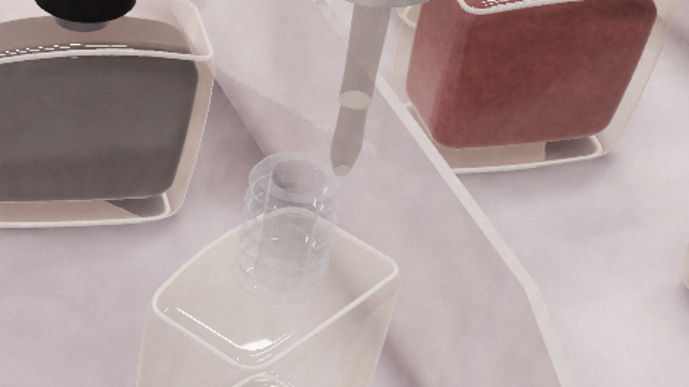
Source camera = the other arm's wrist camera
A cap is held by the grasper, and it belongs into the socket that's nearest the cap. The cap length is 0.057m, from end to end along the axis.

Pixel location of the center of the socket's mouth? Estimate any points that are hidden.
(298,176)
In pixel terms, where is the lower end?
(341,170)
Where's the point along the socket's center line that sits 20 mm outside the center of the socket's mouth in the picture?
(328,34)
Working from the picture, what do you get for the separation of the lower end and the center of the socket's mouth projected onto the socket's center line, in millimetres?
2.8 mm
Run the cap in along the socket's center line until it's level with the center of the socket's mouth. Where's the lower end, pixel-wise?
(337,189)
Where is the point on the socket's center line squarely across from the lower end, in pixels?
(302,157)
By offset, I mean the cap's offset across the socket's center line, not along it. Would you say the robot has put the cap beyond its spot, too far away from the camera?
No
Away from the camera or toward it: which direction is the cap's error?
Toward the camera.
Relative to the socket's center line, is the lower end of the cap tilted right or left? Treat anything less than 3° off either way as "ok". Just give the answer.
ok
